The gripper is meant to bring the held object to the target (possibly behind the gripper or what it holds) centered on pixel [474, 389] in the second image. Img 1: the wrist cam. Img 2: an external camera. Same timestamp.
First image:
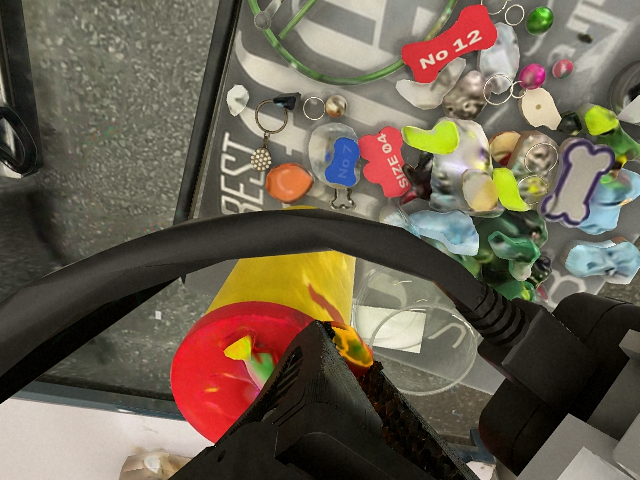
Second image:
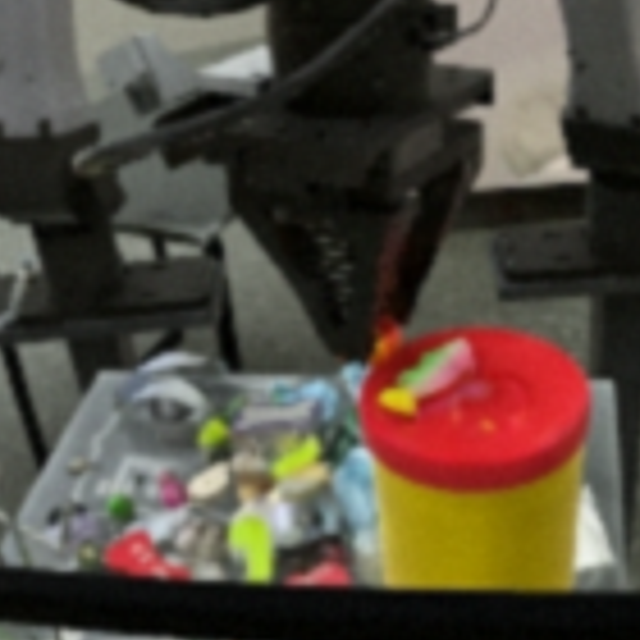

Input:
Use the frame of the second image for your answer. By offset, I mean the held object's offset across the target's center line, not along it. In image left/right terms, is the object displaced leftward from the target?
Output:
Yes

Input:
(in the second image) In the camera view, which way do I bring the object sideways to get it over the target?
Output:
To the right

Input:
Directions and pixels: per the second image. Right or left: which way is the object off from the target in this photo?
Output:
It's off to the left.

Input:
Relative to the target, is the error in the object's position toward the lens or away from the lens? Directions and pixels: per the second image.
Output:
Away from the lens

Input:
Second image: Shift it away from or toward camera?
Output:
Toward

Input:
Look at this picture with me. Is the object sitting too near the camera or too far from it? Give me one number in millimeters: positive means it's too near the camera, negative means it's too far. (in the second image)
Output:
-29.3 mm
